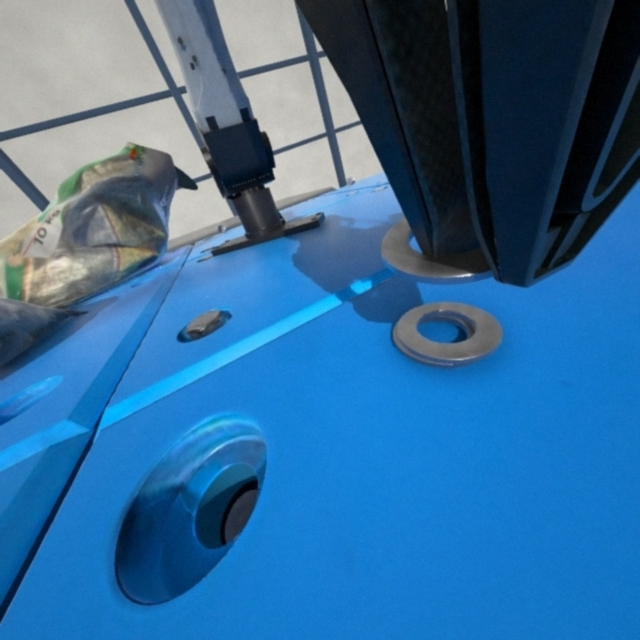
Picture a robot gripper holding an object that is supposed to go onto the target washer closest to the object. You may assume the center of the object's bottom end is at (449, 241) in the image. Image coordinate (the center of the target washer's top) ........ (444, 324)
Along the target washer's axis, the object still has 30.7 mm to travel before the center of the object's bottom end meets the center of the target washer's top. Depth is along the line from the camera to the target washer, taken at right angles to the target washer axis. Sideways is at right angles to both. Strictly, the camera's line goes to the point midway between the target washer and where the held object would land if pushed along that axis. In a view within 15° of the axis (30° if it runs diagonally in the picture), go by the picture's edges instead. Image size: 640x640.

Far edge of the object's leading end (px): (450, 209)
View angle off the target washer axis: 52°
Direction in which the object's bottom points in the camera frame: [0.35, 0.63, 0.69]
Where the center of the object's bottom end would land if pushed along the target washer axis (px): (444, 340)

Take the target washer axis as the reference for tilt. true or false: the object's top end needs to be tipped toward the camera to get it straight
false

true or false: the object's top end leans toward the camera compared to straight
true

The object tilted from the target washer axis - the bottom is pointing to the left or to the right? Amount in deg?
Left, 1°

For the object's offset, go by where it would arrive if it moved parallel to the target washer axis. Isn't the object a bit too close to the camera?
Yes
